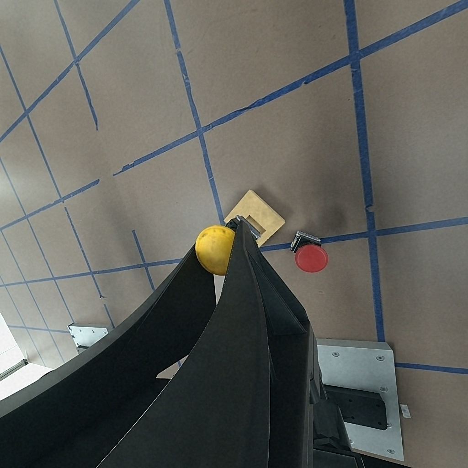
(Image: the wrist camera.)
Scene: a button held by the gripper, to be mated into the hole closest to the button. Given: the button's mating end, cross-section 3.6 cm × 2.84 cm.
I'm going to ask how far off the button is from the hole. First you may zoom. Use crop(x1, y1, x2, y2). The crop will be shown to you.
crop(190, 170, 290, 270)
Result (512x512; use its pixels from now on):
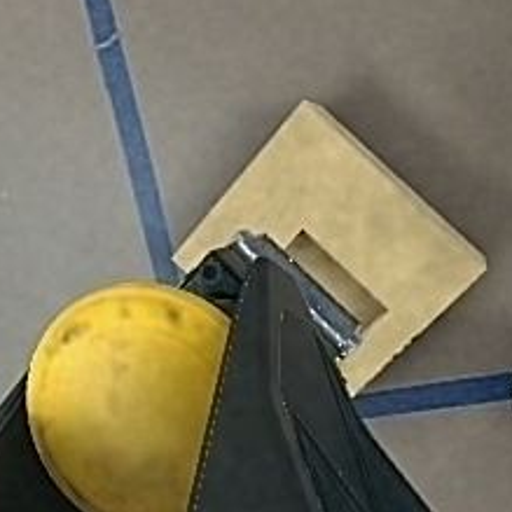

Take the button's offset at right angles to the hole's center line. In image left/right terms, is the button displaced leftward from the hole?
No

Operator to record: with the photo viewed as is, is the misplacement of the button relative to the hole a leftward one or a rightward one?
Rightward

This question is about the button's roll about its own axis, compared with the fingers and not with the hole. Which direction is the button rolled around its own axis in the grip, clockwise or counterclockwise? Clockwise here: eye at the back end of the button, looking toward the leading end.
counterclockwise

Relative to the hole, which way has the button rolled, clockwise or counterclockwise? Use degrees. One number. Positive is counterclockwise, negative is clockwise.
0

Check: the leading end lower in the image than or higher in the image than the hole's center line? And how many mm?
higher, 9.6 mm

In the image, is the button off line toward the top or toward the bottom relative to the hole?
Toward the top

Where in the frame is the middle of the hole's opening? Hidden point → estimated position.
(313, 302)

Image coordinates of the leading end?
(273, 320)

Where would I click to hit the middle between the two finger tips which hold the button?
(159, 313)

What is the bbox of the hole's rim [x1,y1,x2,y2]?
[241, 228, 389, 374]

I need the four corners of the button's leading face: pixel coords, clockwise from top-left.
(260, 228), (366, 328), (286, 409), (187, 312)

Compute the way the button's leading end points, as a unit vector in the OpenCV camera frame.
[0.31, -0.19, 0.93]

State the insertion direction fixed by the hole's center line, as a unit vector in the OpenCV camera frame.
[0.30, -0.21, 0.93]

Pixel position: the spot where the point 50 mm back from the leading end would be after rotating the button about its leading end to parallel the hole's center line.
(205, 378)

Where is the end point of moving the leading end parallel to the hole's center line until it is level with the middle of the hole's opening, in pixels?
(327, 274)

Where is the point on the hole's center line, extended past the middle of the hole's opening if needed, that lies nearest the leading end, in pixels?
(255, 357)
